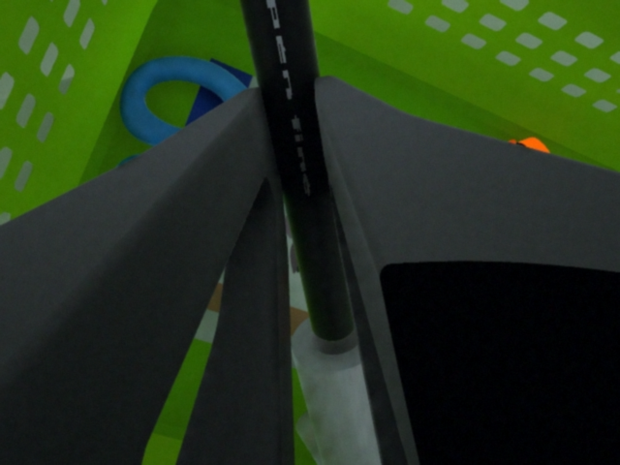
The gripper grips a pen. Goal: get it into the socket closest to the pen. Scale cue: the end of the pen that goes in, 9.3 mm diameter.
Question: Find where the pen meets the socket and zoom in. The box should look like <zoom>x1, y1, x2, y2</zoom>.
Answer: <zoom>220, 150, 520, 450</zoom>
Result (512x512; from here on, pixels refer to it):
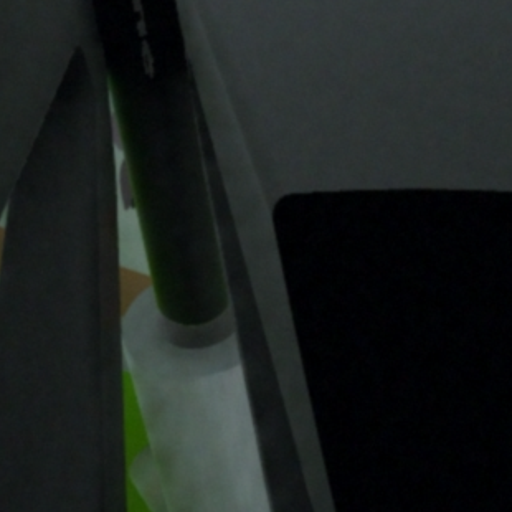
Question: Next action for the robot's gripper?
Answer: Swing the pen's rear end 6° further from the camera, pivoting on its leading end. Move the pen 0.0025 m further from the camera. Then guide it straight in.
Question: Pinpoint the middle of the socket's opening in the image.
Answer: (199, 317)
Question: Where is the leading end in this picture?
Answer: (194, 300)
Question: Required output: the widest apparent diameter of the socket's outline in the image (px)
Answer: 87 px
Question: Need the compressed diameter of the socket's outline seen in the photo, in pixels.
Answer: 58 px
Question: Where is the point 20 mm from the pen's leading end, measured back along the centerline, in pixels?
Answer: (171, 172)
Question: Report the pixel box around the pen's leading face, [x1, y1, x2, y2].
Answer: [157, 273, 232, 329]
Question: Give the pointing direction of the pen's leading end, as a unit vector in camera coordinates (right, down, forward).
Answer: [0.16, 0.81, 0.56]
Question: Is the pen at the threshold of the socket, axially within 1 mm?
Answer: no
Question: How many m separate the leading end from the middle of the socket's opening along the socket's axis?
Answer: 0.0050 m
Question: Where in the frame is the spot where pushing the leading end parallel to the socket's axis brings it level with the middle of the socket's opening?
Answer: (201, 331)
